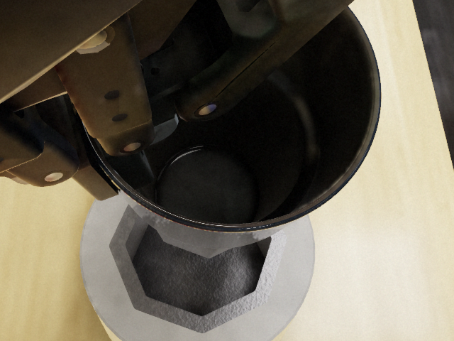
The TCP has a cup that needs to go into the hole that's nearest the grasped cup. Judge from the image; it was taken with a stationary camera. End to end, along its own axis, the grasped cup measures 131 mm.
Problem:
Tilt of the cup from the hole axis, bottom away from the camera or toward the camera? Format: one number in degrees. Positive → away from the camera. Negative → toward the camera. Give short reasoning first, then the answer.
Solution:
If it were straight, the cup would be seen about 25° from end-on
It's seen about 13° from end-on
Its rear end leans 25 - 13 = 12° toward the camera, so its bottom points away from the camera
=> 12

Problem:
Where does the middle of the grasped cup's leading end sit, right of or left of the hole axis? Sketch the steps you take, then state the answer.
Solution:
Bottom at (206, 197), hole at (199, 241)
Gap along the axis ≈ 5.3 mm
Pushed straight in, it lands at (206, 202)
Its miss has a component of 5.4 px right
Scale that way ≈ 2.22 px/mm
Offset = 5.4 / 2.22 = 2.4 mm
=> Right

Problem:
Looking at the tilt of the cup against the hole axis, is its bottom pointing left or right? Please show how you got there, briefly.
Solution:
Bottom at (206, 197)
50 mm back along its center line: (212, 166)
If it were straight, that would be at (209, 142)
The difference has a component of 4.2 px right
At about 2.65 px/mm, that's 4.2 / 2.65 = 1.6 mm
Its rear end leans asin(1.6 / 50) = 2° that way, so its bottom points left
=> Left

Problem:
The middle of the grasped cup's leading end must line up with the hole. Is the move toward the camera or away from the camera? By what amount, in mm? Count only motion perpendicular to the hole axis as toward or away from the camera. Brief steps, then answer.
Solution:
Bottom at (206, 197), hole at (199, 241)
Gap along the axis ≈ 5.3 mm
Pushed straight in, it lands at (206, 202)
Its miss has a component of 39.9 px away from the camera
Scale that way ≈ 2.07 px/mm
Offset = 39.9 / 2.07 = 19.3 mm
=> Toward, 19.3 mm

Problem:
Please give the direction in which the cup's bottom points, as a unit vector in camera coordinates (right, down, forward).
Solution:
[-0.10, 0.33, 0.94]

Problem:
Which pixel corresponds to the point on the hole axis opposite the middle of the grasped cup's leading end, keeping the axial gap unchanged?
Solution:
(199, 237)
